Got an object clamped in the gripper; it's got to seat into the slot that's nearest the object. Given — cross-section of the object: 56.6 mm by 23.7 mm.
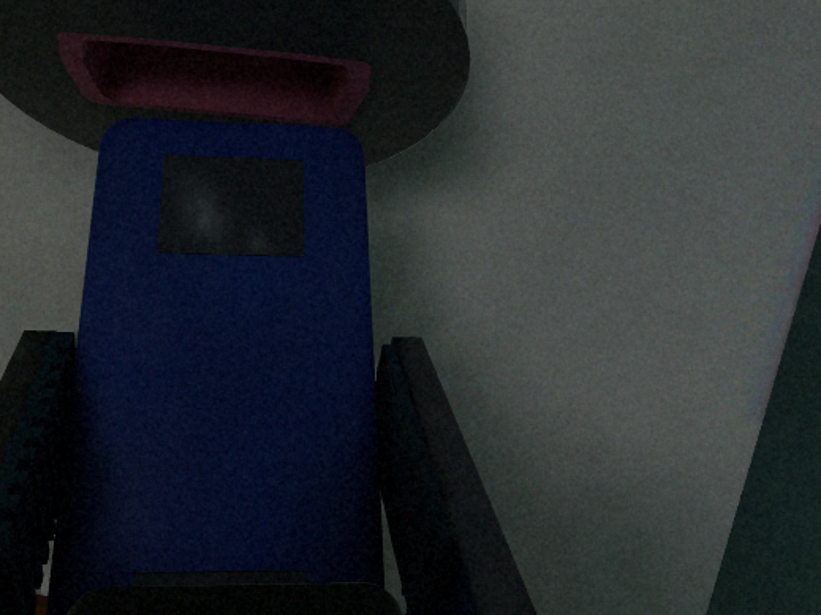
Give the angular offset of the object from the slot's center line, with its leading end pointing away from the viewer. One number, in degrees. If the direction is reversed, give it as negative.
-1

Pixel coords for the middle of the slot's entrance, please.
[216, 83]

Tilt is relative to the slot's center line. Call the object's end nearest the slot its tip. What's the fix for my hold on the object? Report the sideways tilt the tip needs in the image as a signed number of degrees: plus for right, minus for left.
4°

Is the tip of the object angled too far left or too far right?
Too far left

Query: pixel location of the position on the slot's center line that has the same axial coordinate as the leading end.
[211, 125]

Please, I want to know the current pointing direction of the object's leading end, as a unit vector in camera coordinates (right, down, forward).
[0.00, -0.93, 0.37]

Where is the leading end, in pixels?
[234, 138]

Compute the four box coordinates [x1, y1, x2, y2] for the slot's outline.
[81, 41, 347, 119]

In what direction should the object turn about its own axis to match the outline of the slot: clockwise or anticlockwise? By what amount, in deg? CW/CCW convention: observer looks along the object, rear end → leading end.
1° anticlockwise

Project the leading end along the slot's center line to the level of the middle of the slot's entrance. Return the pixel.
[238, 96]

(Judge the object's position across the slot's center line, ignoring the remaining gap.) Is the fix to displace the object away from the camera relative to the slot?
No

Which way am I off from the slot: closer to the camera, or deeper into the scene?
Deeper into the scene.

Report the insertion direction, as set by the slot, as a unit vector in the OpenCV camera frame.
[0.07, -0.91, 0.40]
